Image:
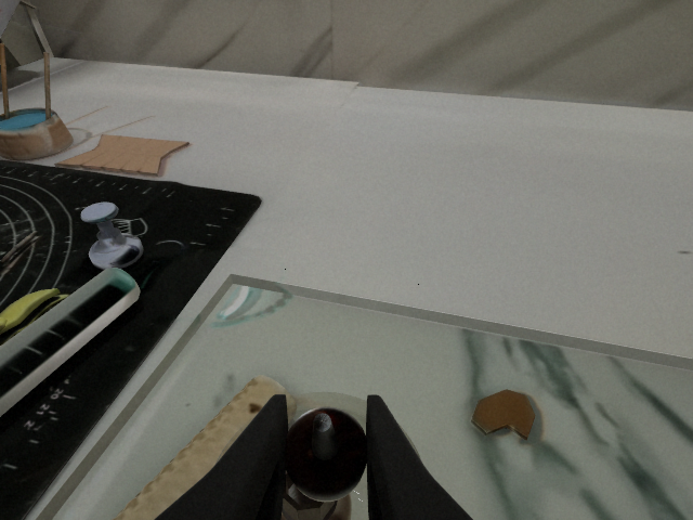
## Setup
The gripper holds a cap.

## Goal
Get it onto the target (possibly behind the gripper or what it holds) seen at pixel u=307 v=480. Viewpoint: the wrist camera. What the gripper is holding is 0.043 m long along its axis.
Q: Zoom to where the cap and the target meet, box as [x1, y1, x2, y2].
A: [220, 220, 520, 520]
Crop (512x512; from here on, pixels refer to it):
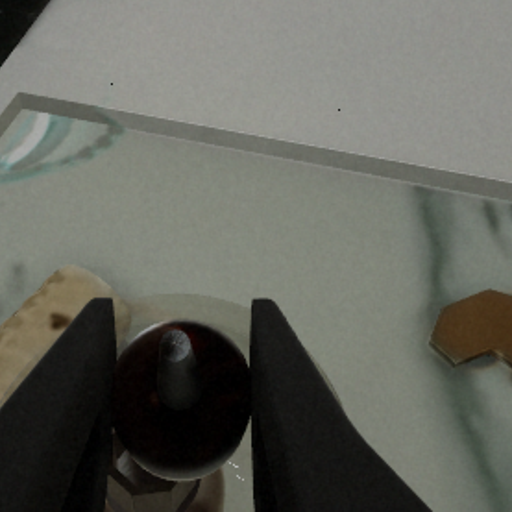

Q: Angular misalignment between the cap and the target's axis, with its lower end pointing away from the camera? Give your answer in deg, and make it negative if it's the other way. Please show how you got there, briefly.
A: Lower end at (183, 407)
30 mm back along its center line: (177, 368)
If it were straight, that would be at (178, 299)
The difference has a component of 62.7 px nearer to the camera
At about 7.26 px/mm, that's 62.7 / 7.26 = 8.6 mm
Its rear end leans asin(8.6 / 30) = 17° that way, so its lower end points further from the camera
=> 17

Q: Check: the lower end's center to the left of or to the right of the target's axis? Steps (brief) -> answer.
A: Lower end at (183, 407), target at (149, 445)
Gap along the axis ≈ 11.6 mm
Pushed straight on, it lands at (184, 440)
Its miss has a component of 35.4 px to the right
Scale that way ≈ 6.05 px/mm
Offset = 35.4 / 6.05 = 5.9 mm
=> right

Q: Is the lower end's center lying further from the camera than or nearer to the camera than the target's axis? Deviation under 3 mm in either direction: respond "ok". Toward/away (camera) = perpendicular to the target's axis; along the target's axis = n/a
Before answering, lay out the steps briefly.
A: Lower end at (183, 407), target at (149, 445)
Gap along the axis ≈ 11.6 mm
Pushed straight on, it lands at (184, 440)
Its miss has a component of 0.2 px further from the camera
Scale that way ≈ 6.19 px/mm
Offset = 0.2 / 6.19 = 0.0 mm
=> ok

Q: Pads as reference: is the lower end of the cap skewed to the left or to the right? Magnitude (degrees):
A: 0°

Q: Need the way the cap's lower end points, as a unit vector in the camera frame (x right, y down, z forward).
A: [-0.02, 0.55, 0.83]

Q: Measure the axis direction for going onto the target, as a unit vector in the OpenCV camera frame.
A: [-0.01, 0.77, 0.64]

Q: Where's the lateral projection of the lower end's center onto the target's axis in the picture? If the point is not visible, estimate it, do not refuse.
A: (145, 412)
